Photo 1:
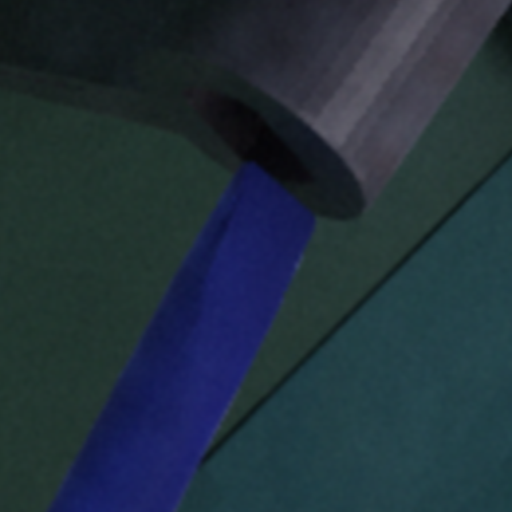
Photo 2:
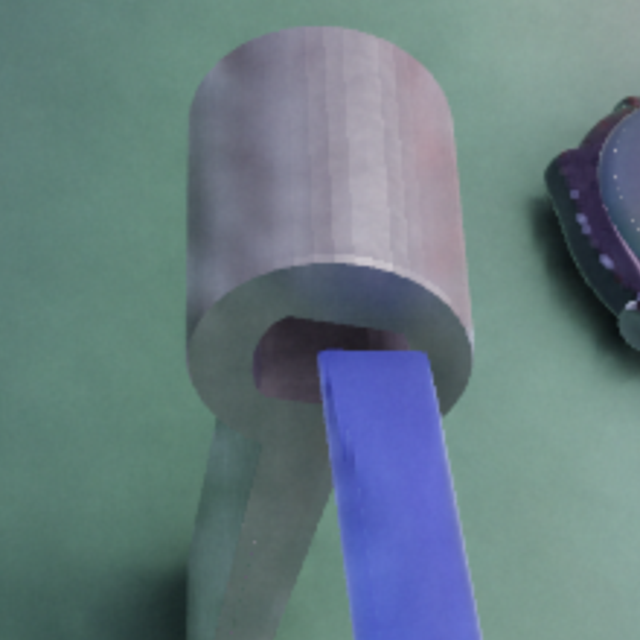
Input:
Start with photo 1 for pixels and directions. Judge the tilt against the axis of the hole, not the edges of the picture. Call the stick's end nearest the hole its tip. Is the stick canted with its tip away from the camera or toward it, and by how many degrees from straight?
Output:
Tip away from the camera, 6°
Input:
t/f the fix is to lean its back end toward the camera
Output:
false
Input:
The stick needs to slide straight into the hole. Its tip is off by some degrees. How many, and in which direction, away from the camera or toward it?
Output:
6 degrees, away from the camera.
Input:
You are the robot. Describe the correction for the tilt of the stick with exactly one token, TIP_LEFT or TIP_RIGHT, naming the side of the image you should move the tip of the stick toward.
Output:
TIP_RIGHT
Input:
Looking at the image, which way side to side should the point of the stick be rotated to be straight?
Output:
Right
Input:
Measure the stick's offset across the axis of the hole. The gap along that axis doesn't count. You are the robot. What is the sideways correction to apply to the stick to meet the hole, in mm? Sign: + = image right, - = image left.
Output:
-5 mm
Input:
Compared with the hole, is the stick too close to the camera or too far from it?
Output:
Too close
